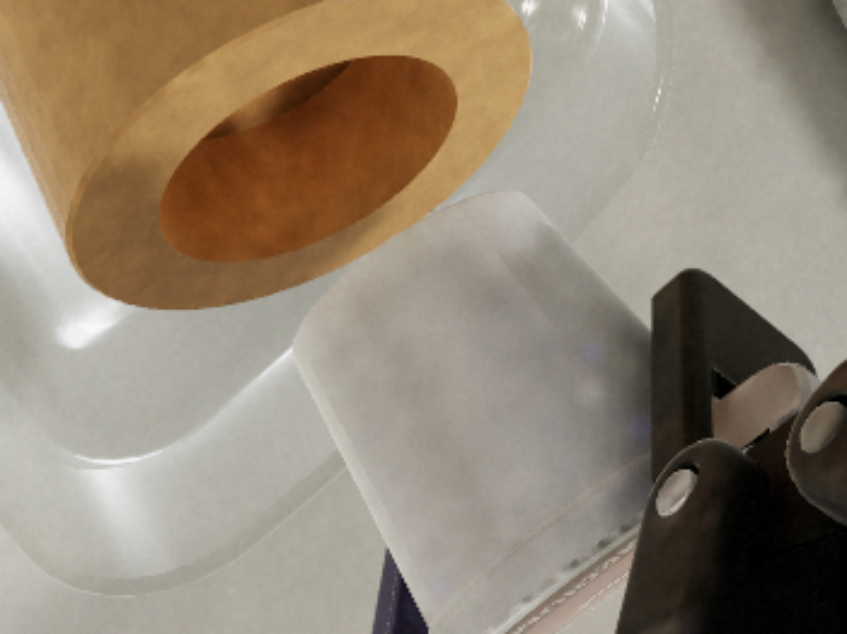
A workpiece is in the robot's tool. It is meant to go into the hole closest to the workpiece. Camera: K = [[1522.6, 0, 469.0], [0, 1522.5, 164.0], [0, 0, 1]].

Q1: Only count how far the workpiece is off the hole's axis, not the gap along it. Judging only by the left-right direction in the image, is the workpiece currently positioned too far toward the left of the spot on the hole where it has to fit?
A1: No

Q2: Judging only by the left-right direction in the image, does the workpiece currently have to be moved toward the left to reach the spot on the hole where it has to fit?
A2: Yes

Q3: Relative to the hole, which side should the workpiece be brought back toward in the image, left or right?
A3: Left

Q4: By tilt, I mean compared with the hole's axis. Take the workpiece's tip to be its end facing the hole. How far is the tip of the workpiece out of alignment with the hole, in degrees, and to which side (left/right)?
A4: 5 degrees, left

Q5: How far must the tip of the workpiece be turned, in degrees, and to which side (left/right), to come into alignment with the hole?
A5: 5 degrees, right

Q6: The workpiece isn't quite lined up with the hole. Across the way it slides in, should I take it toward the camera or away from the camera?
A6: toward

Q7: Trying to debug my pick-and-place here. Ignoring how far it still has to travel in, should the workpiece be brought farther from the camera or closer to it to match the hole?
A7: Closer

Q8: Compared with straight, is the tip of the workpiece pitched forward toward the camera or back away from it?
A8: The tip is pitched forward toward the camera.

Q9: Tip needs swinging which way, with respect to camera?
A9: Away from the camera.

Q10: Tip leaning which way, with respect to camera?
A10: Toward the camera.
